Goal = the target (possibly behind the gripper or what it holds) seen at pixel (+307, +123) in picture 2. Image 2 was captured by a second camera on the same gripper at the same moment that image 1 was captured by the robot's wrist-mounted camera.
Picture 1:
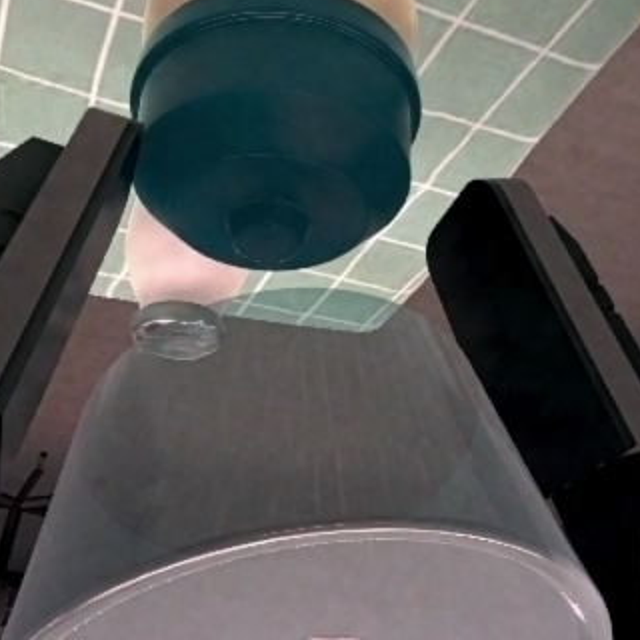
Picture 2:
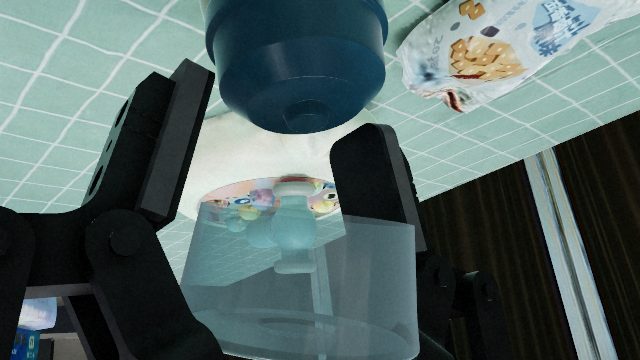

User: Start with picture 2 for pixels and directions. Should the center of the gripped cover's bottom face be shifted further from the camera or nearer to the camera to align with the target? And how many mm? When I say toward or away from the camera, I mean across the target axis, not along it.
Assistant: 3 mm further
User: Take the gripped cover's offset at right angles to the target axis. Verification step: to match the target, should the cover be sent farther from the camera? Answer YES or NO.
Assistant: YES
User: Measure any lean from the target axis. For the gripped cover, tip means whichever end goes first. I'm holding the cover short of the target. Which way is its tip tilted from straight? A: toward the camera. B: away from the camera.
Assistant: A
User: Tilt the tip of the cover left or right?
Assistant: Left
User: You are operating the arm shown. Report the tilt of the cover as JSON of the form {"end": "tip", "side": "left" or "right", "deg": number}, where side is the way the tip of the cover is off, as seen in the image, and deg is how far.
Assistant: {"end": "tip", "side": "right", "deg": 13}
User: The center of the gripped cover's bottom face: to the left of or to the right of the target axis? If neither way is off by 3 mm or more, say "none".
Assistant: none
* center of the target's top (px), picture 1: (268, 245)
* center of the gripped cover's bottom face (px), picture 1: (285, 440)
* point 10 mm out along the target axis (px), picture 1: (264, 312)
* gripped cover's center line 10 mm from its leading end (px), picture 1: (293, 526)
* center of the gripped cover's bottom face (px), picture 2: (308, 214)
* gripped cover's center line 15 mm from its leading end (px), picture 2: (300, 281)
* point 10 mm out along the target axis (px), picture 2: (311, 160)
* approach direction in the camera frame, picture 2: [-0.11, -0.93, 0.36]
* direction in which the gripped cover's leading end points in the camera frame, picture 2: [0.11, -0.99, 0.11]
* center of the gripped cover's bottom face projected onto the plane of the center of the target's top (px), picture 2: (297, 118)
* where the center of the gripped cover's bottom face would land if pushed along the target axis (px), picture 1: (291, 255)
